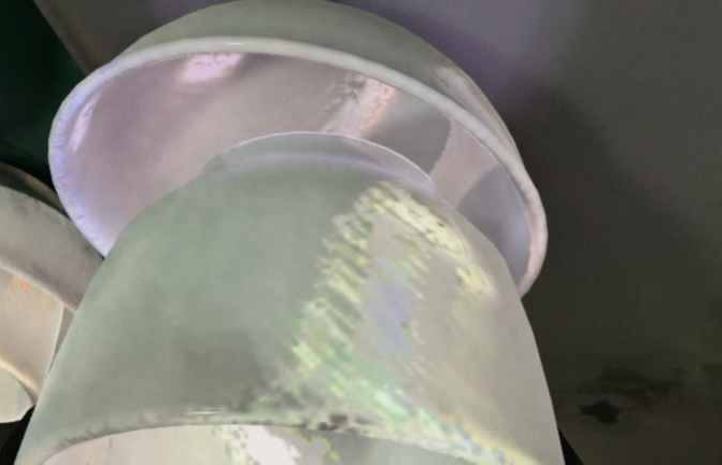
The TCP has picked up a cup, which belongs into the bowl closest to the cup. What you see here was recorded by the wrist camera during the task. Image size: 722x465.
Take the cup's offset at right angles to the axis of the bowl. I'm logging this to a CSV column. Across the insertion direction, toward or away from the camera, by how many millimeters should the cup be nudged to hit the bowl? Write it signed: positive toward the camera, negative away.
-15

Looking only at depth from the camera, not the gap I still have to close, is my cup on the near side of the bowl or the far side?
It's on the near side.

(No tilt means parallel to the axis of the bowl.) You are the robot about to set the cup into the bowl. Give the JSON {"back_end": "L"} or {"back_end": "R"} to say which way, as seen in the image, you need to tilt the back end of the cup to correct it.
{"back_end": "L"}

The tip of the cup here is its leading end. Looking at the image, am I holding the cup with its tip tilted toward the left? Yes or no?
Yes

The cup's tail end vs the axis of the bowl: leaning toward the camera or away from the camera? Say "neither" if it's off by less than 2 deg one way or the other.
neither

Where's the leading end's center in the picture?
[316, 216]

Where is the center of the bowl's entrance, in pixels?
[289, 230]

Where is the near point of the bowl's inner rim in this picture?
[327, 66]

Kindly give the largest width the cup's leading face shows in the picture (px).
263 px

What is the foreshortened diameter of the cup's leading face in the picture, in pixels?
155 px

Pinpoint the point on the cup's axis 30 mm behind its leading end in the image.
[301, 388]

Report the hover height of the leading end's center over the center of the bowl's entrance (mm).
6 mm

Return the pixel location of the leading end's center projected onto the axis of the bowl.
[282, 258]

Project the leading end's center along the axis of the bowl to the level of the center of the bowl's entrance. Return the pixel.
[323, 187]

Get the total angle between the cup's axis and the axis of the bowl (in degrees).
7 deg
